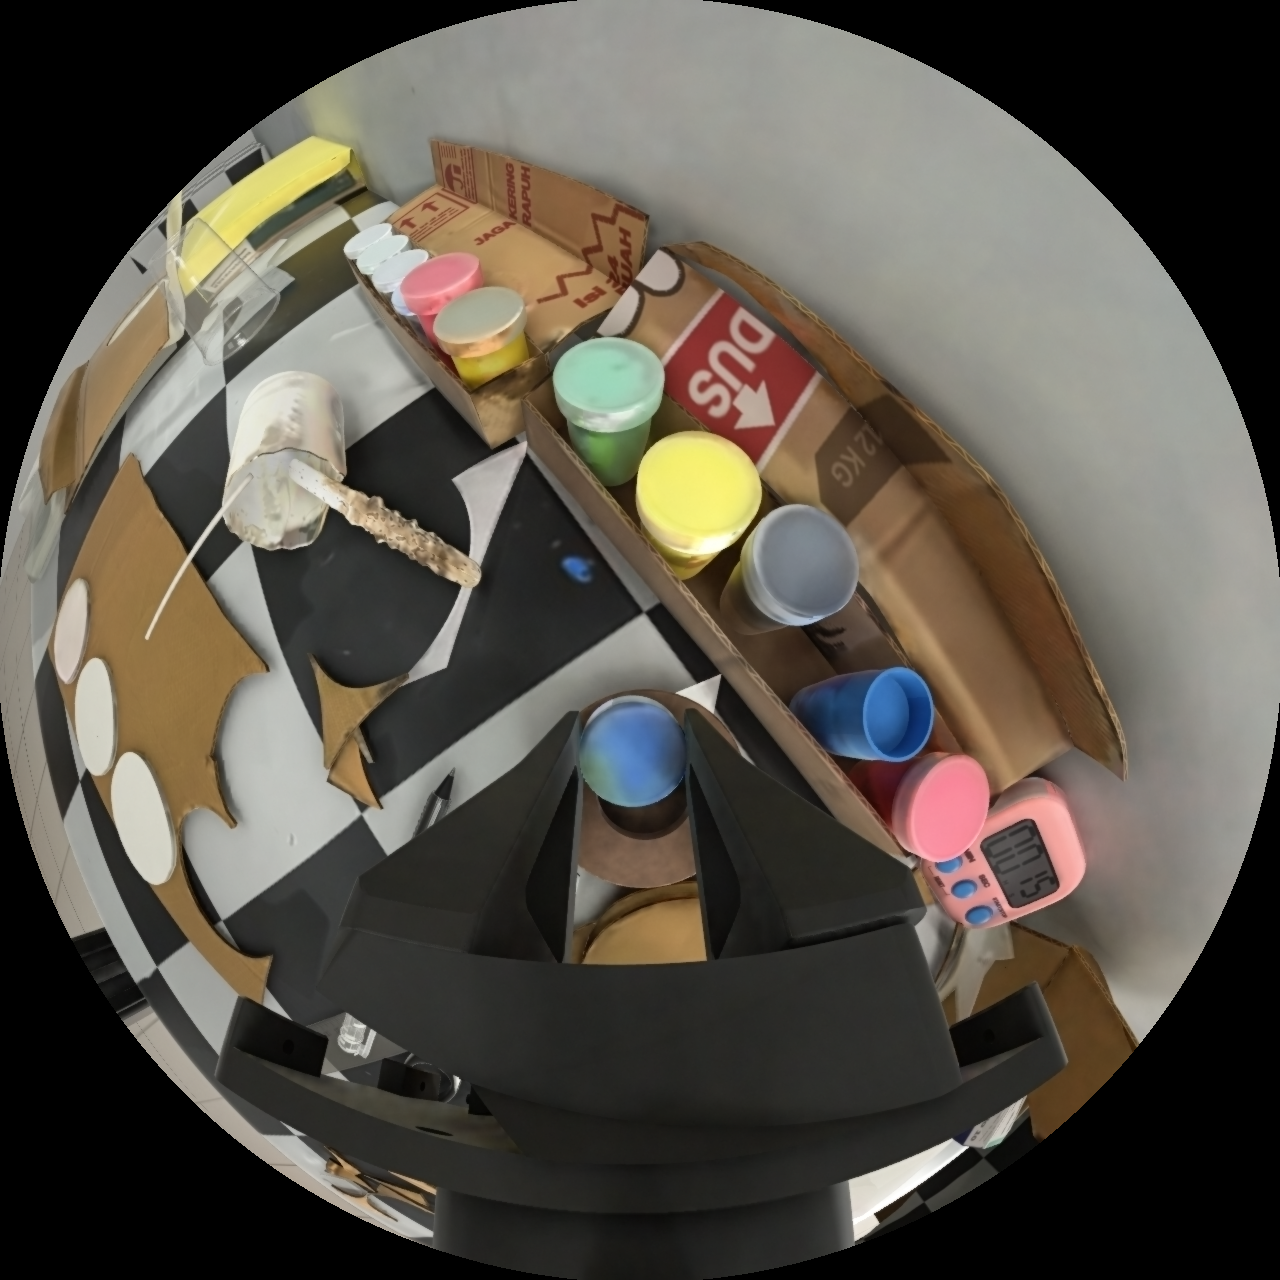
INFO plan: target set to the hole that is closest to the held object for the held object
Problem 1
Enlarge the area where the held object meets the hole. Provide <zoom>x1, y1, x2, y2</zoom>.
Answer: <zoom>430, 560, 750, 880</zoom>
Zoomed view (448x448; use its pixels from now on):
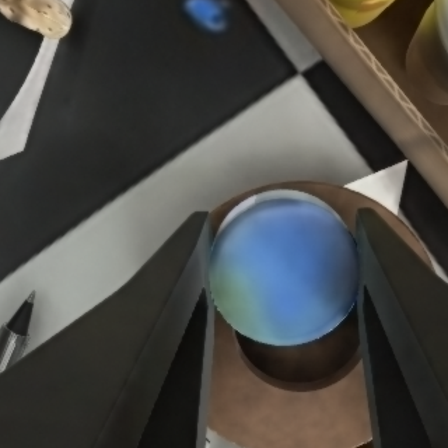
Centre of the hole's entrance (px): (302, 326)
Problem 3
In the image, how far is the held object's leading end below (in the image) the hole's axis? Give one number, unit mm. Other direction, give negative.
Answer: -14.7
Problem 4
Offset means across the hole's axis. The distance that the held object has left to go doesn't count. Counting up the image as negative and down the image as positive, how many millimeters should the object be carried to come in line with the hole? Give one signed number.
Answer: +14.7 mm
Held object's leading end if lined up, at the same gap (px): (304, 330)
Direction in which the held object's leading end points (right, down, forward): [-0.05, -0.01, 1.00]
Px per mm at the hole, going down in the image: 4.6
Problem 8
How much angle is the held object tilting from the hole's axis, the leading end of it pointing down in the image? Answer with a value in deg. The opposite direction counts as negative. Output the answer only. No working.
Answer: -9
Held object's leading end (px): (282, 259)
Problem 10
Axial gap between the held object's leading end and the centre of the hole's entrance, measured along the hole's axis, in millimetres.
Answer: Unclear when looking along the axis: probably 0 to 13 mm. A side view would settle it.
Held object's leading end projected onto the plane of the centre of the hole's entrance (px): (282, 257)
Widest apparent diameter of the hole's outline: 139 px
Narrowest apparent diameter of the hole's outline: 133 px
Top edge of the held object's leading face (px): (283, 189)
